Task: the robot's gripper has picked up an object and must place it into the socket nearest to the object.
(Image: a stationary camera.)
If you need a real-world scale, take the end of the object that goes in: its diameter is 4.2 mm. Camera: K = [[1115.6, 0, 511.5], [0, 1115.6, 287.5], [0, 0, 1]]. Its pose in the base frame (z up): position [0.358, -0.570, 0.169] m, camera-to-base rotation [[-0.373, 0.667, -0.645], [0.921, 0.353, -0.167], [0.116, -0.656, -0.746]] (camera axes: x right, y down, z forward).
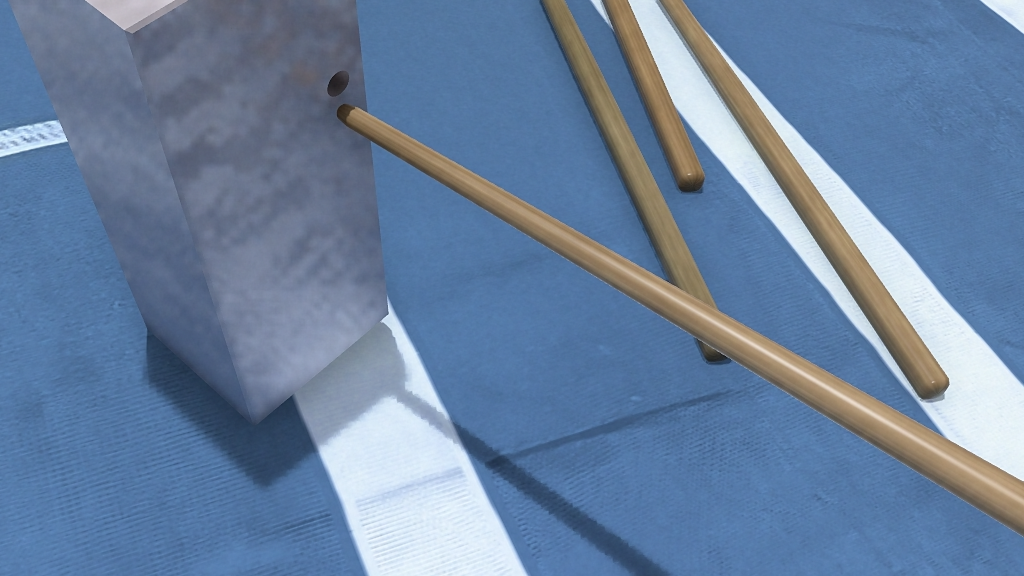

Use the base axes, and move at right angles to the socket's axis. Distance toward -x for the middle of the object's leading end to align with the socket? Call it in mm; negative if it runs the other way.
+0.6
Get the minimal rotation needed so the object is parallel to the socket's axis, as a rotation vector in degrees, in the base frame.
[-2, 1, -4]
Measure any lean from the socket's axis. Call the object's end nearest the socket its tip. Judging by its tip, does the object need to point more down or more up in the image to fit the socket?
up
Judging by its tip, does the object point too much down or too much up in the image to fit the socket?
down
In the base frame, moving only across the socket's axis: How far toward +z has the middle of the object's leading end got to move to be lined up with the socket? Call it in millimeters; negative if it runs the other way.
+4.7
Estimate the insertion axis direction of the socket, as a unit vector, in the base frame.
[-0.33, -0.94, 0.00]
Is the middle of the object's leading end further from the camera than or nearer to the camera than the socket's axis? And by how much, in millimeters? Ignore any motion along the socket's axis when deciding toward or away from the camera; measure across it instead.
3.2 mm further
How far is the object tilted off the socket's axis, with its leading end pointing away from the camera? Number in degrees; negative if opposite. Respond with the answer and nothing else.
-1
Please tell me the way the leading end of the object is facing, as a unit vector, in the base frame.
[-0.26, -0.96, -0.04]
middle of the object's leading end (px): x=340, y=109
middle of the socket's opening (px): x=338, y=83
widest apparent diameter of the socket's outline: 30 px
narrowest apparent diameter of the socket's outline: 17 px
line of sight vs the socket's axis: 55°
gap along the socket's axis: 1.2 mm
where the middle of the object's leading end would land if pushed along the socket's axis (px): x=335, y=106
